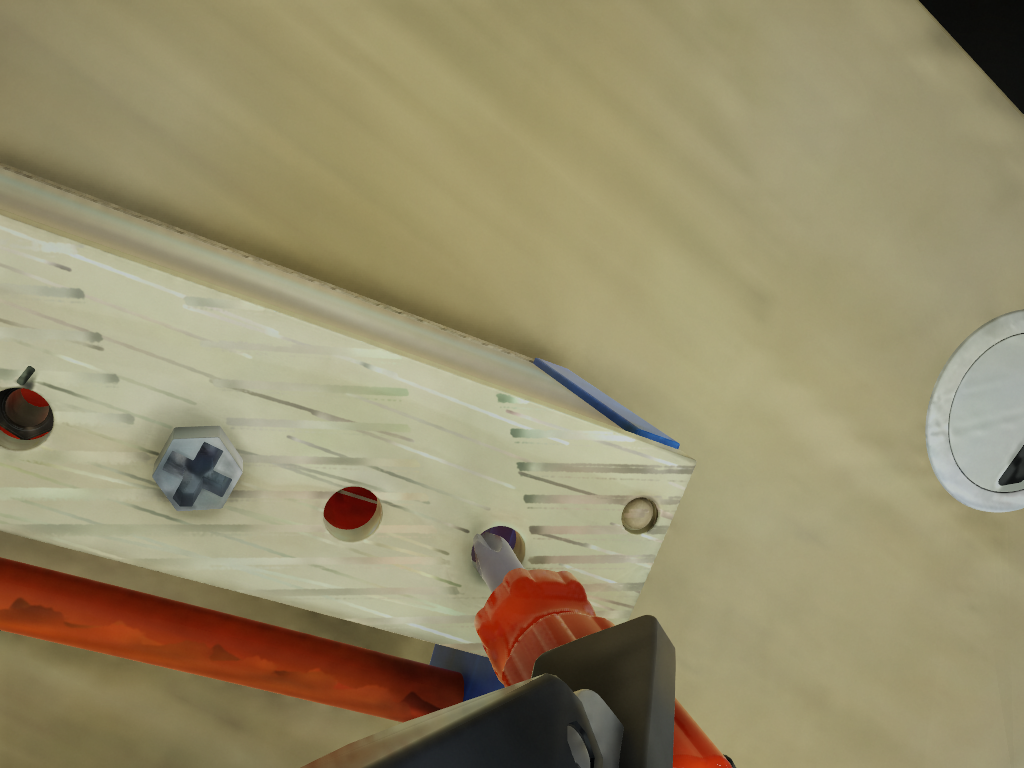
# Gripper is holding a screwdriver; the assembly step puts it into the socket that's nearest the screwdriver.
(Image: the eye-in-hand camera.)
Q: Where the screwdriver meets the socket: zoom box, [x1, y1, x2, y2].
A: [390, 460, 540, 610]
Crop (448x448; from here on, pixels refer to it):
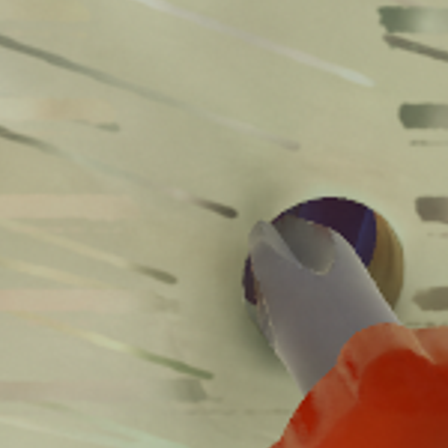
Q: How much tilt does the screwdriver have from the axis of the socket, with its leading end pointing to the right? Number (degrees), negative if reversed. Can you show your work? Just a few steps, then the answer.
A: Leading end at (275, 239)
30 mm back along its center line: (351, 359)
If it were straight, that would be at (365, 382)
The difference has a component of 14.4 px to the left
At about 12.51 px/mm, that's 14.4 / 12.51 = 1.2 mm
Its tail end leans asin(1.2 / 30) = 2° that way, so its leading end points to the right
Answer: 2
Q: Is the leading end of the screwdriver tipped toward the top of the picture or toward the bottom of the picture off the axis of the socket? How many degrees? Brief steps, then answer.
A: Leading end at (275, 239)
30 mm back along its center line: (351, 359)
If it were straight, that would be at (365, 382)
The difference has a component of 24.1 px toward the top of the picture
At about 11.92 px/mm, that's 24.1 / 11.92 = 2.0 mm
Its tail end leans asin(2.0 / 30) = 4° that way, so its leading end points toward the bottom of the picture
Answer: down, 4 degrees
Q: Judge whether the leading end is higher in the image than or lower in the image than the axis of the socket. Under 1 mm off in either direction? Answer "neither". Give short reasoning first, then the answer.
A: Leading end at (275, 239), socket at (324, 276)
Gap along the axis ≈ 2.8 mm
Pushed straight in, it lands at (267, 228)
Its miss has a component of 54.7 px toward the top of the picture
Scale that way ≈ 10.6 px/mm
Offset = 54.7 / 10.6 = 5.2 mm
Answer: higher
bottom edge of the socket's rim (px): (324, 354)
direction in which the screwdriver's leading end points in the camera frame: [-0.22, -0.16, 0.96]
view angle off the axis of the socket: 27 degrees
